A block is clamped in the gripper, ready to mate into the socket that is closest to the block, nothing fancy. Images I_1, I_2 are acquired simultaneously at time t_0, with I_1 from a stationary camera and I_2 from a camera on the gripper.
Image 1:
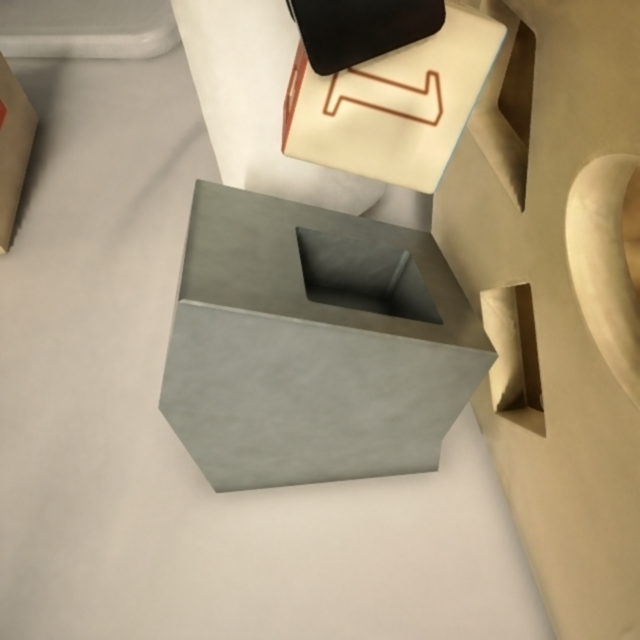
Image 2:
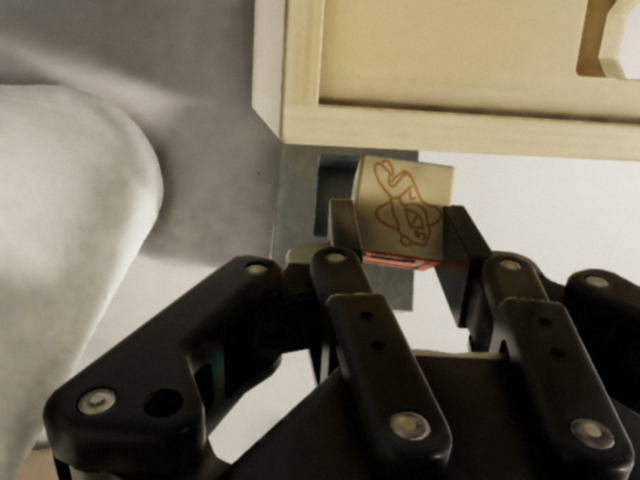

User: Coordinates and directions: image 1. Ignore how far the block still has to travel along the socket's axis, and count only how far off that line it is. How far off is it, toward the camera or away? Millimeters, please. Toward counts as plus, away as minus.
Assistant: +15.0 mm
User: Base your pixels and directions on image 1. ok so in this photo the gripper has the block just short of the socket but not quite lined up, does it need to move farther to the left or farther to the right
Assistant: farther to the right
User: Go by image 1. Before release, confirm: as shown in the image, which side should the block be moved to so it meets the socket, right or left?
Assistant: Right
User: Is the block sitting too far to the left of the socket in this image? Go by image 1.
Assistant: Yes
